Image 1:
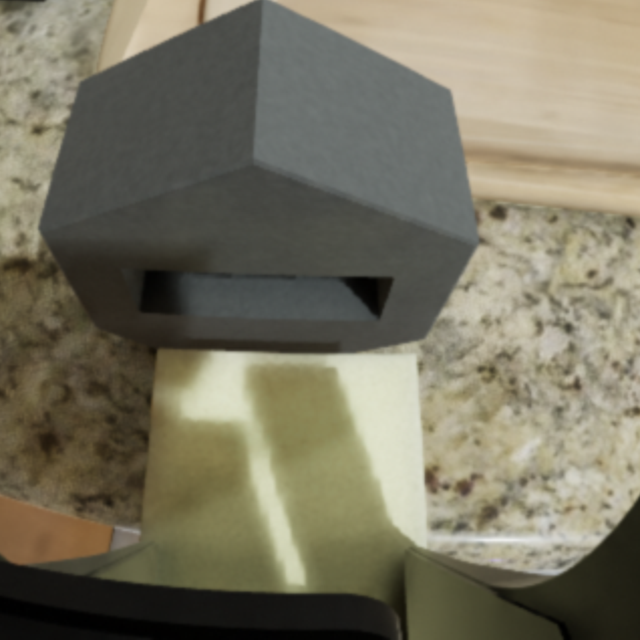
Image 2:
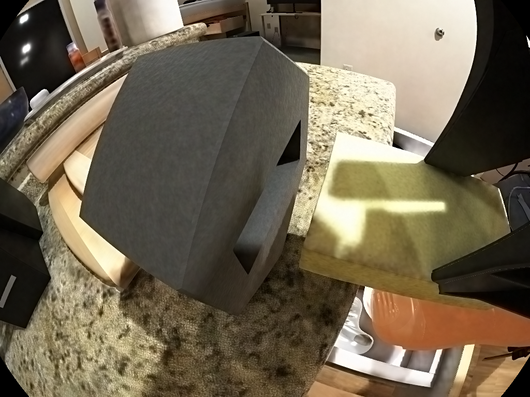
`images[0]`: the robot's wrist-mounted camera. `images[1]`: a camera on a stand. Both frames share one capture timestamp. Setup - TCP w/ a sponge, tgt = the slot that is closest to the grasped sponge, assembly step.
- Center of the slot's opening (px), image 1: (257, 298)
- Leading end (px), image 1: (286, 366)
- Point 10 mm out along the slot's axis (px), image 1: (256, 331)
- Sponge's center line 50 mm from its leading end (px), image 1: (281, 550)
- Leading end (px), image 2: (321, 192)
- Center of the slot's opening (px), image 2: (277, 190)
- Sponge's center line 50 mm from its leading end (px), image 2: (418, 220)
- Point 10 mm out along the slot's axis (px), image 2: (299, 196)
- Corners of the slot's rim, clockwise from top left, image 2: (300, 118), (299, 159), (248, 275), (232, 250)
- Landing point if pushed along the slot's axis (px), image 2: (284, 183)
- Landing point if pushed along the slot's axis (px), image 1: (287, 306)
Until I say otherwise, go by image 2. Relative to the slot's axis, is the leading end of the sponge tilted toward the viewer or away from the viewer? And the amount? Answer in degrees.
Toward, 1°
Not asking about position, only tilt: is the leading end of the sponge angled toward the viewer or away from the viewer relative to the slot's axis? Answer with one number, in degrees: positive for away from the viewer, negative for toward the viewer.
-1
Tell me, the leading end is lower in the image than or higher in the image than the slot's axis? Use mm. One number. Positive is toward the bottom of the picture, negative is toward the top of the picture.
-4
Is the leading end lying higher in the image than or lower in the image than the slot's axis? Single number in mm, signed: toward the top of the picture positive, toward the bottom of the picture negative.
4
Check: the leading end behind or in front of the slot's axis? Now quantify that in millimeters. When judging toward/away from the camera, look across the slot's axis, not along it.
Behind, 9 mm
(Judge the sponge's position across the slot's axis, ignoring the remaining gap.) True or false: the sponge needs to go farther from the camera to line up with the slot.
False
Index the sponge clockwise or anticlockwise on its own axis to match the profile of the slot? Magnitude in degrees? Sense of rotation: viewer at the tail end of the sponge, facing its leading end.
0°
